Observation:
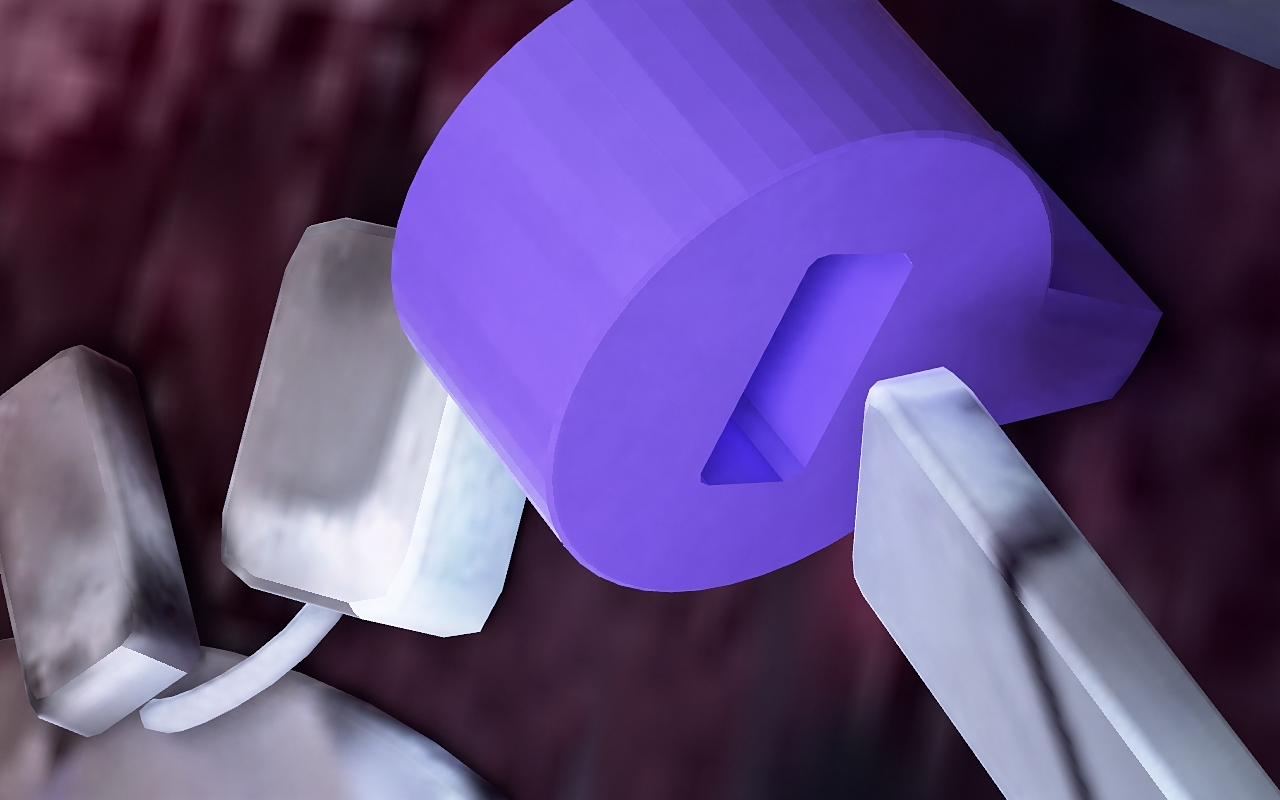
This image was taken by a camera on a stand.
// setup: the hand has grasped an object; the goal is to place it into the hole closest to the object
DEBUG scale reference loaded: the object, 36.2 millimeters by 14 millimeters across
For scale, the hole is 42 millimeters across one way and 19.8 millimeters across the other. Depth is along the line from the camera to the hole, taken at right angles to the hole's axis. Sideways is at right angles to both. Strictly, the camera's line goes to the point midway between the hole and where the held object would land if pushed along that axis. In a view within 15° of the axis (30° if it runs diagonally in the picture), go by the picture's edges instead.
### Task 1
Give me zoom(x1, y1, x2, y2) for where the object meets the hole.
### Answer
zoom(520, 50, 1270, 800)
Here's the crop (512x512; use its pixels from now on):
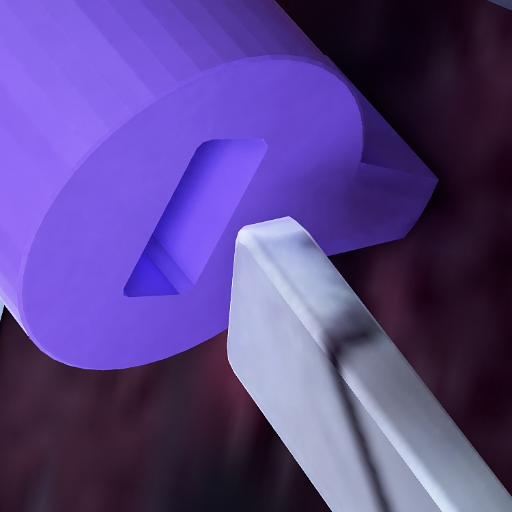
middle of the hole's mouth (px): (195, 218)
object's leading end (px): (257, 285)
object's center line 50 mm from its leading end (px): (366, 433)
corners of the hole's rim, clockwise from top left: (201, 139), (273, 138), (190, 293), (118, 297)
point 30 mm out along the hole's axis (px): (273, 313)
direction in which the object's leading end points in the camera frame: [-0.39, -0.57, 0.73]
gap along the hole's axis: 19.5 mm
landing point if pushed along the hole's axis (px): (207, 224)
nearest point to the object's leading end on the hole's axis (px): (246, 279)
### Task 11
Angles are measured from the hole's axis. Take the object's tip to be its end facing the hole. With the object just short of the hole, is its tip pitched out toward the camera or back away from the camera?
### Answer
Back away from the camera
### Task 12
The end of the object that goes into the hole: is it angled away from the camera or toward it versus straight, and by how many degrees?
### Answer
Away from the camera, 12°
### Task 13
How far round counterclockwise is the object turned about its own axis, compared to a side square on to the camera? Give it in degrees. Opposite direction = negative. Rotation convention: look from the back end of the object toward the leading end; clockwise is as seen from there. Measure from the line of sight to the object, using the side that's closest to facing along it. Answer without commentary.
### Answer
-32
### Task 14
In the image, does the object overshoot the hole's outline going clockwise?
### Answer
No.
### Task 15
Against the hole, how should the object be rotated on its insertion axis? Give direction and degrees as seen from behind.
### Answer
Clockwise 20°
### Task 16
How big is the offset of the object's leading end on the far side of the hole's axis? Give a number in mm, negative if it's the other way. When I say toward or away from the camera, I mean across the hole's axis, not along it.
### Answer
4.5
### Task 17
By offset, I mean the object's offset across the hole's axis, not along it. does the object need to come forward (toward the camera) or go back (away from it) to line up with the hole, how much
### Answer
forward, 4.5 mm
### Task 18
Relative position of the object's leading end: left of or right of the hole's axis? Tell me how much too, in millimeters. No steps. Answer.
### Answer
right, 1.1 mm
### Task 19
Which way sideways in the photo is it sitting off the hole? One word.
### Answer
right
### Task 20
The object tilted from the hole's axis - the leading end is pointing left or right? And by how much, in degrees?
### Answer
right, 2°
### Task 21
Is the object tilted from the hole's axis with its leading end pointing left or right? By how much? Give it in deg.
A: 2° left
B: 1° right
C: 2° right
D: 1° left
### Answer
C
